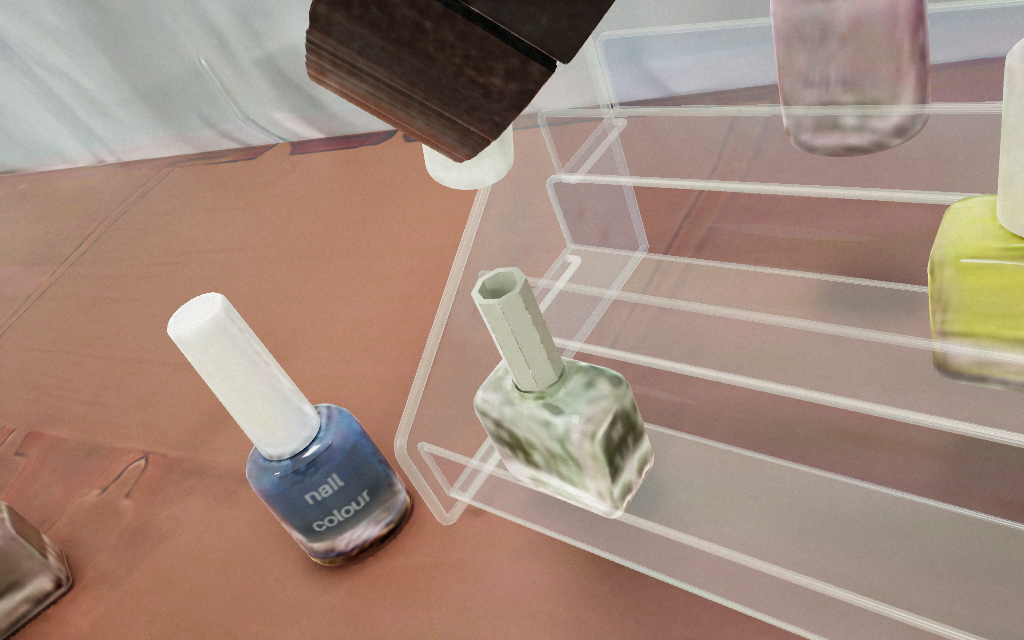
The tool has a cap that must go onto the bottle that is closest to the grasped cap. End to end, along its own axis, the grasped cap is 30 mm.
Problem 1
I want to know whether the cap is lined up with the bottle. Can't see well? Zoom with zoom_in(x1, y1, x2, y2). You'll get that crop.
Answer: zoom_in(390, 40, 700, 350)
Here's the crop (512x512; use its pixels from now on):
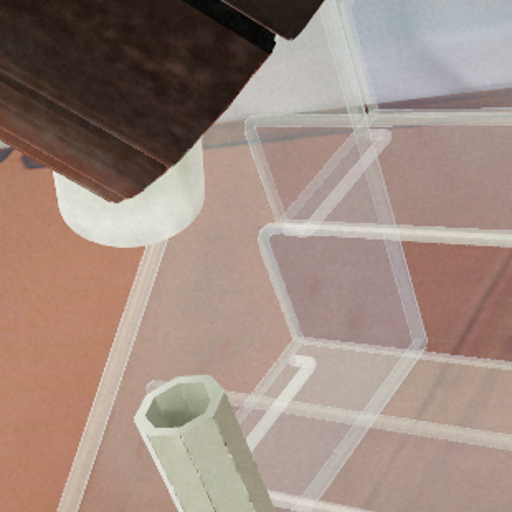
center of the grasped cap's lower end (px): (131, 195)
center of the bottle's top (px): (178, 404)
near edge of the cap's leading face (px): (148, 244)
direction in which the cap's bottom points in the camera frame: [0.04, 0.59, 0.80]
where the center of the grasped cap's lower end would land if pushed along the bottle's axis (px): (221, 403)
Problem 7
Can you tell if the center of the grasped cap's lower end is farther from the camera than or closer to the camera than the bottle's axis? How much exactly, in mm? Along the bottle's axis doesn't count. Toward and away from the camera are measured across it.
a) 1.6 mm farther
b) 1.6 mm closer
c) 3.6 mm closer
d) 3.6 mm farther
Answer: c
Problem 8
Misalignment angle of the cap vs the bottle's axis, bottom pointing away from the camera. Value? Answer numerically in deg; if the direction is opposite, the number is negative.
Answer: 18
